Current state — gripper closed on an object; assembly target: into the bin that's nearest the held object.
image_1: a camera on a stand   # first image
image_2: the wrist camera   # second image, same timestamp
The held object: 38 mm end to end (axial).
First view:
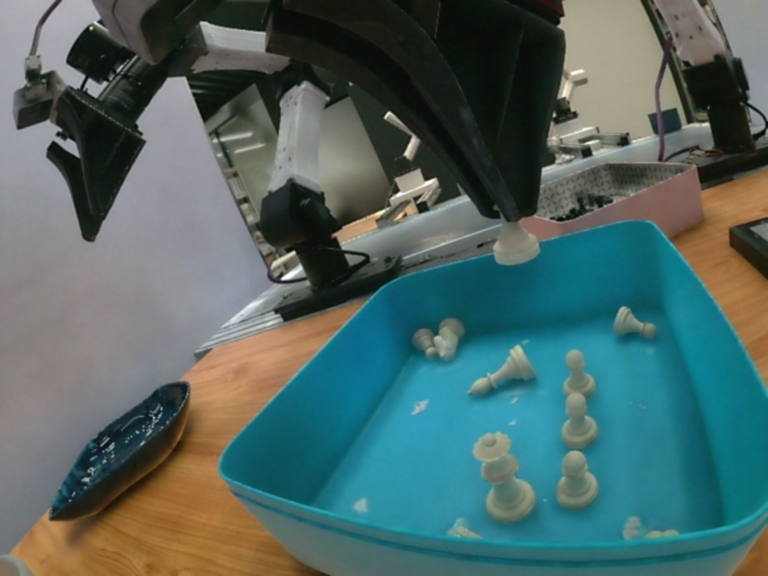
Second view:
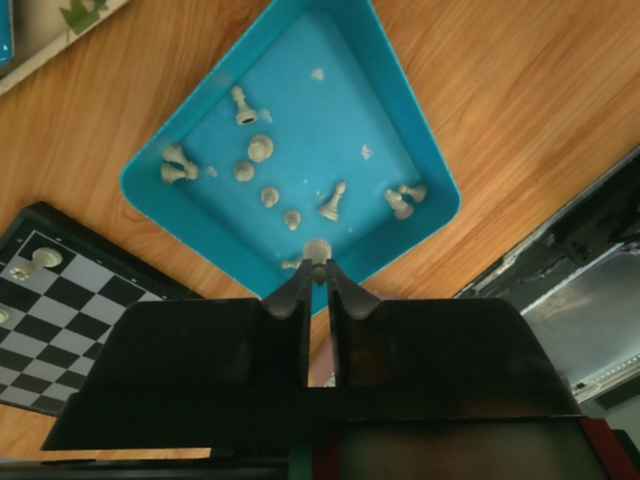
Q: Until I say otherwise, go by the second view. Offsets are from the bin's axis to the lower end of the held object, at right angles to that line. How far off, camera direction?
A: 31.2 mm too far from the camera.

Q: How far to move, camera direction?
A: 31.2 mm toward the camera.

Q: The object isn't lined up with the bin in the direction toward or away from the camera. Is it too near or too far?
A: Too far

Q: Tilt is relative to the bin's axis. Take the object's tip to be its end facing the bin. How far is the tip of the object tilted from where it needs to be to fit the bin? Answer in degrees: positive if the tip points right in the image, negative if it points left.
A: +4°
